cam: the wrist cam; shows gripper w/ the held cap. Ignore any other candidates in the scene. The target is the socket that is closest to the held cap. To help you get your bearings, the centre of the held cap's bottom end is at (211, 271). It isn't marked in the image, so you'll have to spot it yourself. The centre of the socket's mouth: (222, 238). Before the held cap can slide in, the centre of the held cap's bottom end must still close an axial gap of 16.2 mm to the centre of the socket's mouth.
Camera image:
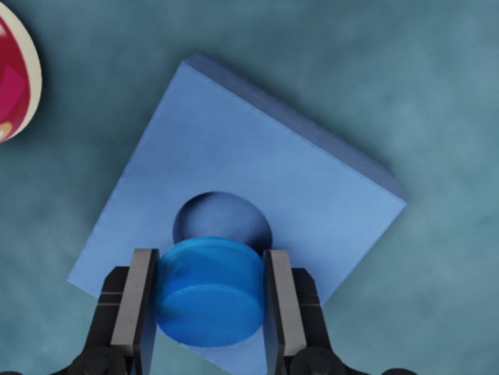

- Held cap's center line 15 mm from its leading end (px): (210, 312)
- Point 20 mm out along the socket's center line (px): (210, 269)
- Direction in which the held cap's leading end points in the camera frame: [-0.04, -0.64, 0.77]
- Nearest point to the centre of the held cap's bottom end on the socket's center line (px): (212, 263)
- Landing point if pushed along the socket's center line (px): (220, 245)

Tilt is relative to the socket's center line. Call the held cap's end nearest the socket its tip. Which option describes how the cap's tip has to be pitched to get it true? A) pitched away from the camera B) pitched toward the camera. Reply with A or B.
A

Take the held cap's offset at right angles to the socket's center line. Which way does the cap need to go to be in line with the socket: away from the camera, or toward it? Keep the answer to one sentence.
It needs to go toward the camera.

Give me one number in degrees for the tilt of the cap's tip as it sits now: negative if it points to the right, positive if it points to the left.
+14.3°
